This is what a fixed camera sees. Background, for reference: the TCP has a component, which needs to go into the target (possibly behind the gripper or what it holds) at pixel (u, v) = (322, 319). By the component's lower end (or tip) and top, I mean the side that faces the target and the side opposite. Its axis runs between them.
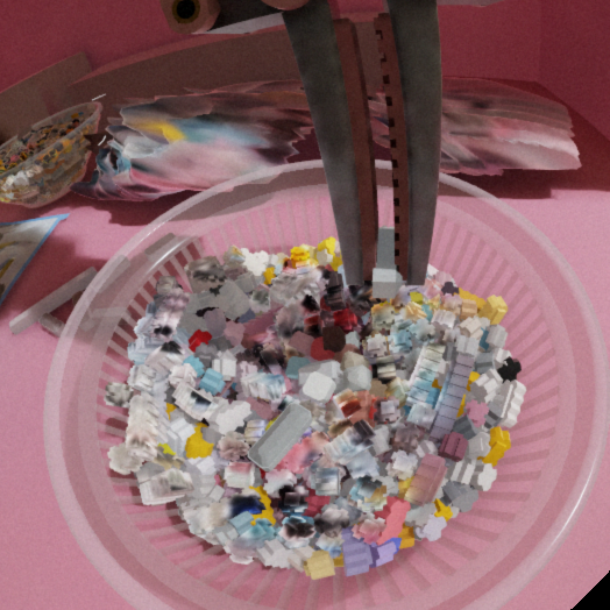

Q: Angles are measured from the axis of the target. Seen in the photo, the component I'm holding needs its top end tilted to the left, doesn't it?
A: No
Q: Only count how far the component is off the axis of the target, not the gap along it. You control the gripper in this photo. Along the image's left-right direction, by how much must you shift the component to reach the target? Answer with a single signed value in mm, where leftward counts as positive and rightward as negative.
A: +16.1 mm
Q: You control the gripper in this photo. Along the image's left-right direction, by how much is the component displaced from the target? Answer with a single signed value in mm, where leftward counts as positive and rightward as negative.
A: -16.1 mm
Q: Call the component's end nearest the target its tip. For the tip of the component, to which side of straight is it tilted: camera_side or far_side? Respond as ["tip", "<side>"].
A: ["tip", "camera_side"]
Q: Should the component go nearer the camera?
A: Yes
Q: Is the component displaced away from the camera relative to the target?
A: Yes
